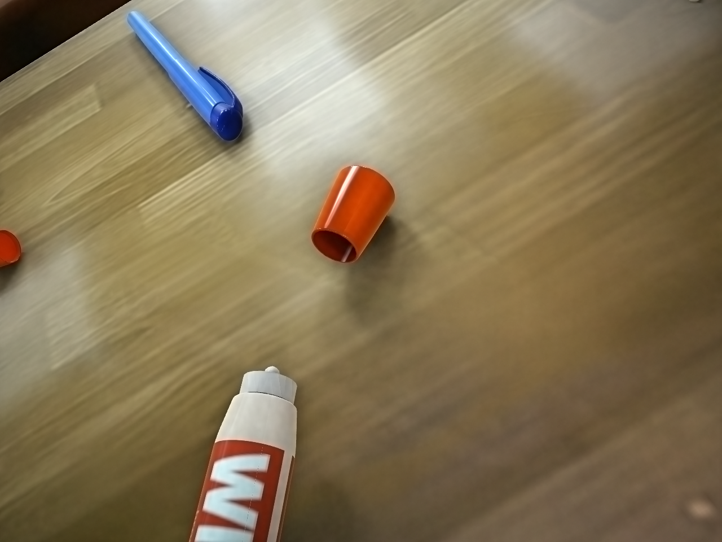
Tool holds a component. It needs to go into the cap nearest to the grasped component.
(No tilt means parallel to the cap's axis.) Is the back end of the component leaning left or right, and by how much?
Right, 15°
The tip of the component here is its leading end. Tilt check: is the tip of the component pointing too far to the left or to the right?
left
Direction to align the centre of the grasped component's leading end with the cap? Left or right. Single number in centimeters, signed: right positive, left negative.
-0.10
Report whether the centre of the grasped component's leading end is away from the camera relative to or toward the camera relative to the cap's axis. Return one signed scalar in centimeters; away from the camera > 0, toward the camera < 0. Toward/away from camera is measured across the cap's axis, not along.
-0.43
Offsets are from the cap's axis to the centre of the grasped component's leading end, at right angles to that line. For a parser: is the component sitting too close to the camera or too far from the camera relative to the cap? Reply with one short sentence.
It is too close to the camera.
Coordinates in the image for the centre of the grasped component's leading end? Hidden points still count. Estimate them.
(273, 367)
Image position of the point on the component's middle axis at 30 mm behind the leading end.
(244, 497)
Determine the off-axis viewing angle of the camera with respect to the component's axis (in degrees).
69°
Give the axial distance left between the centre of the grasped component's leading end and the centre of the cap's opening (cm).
4.03 cm
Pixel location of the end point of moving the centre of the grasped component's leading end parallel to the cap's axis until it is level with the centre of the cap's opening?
(341, 241)
